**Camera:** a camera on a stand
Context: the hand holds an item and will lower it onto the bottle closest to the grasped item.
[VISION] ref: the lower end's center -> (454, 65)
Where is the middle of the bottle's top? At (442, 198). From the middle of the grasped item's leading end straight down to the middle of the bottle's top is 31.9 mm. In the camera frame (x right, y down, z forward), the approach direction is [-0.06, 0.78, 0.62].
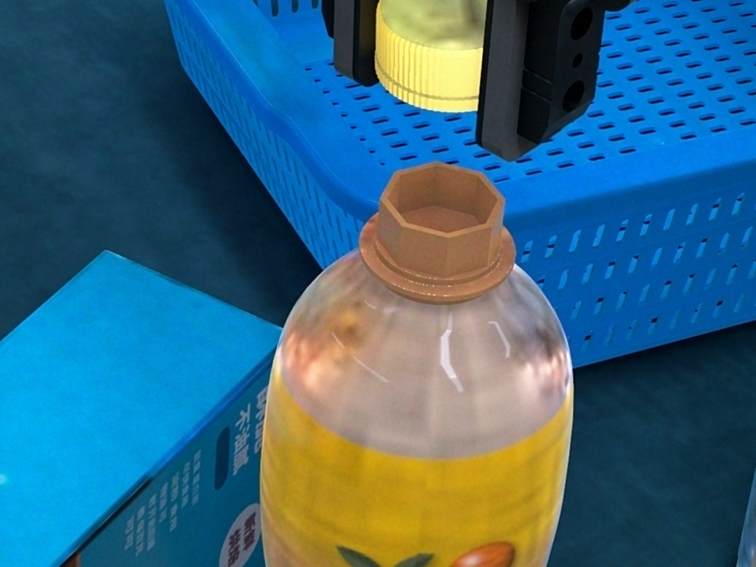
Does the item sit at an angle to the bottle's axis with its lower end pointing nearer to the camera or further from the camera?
Further
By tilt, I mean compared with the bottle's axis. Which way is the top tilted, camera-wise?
Toward the camera.
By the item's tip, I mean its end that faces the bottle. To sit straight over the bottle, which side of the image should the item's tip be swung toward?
Left
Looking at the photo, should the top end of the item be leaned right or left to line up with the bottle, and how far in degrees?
Right, 4°
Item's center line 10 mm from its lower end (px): (454, 22)
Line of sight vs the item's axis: 54°
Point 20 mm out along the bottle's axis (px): (450, 116)
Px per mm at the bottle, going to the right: 5.0
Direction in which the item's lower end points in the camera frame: [0.01, 0.76, 0.65]
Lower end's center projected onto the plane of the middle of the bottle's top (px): (441, 198)
